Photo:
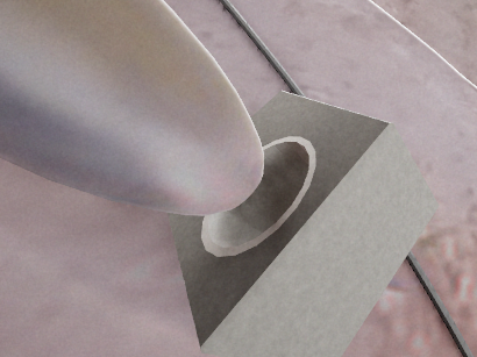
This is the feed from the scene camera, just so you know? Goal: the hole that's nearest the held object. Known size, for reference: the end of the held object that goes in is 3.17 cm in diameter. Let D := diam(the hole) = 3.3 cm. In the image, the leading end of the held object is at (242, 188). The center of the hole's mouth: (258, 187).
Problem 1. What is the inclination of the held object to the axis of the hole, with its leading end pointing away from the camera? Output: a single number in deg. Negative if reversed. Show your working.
If it were straight, the held object would be seen about 61° from end-on
It's seen about 68° from end-on
Its tail end leans 68 - 61 = 7° away from the camera, so its leading end points towards the camera
Answer: -7

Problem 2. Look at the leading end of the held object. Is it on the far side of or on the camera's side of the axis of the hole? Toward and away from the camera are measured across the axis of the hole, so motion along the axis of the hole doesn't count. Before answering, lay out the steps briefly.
Leading end at (242, 188), hole at (258, 187)
Gap along the axis ≈ 8.6 mm
Pushed straight in, it lands at (267, 206)
Its miss has a component of 19.2 px towards the camera
Scale that way ≈ 2.06 px/mm
Offset = 19.2 / 2.06 = 9.3 mm
Answer: Camera's side

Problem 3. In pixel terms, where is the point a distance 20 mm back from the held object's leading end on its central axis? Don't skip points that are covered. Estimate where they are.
(166, 128)

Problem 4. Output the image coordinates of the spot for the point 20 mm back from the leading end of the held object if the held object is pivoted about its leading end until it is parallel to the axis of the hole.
(165, 131)
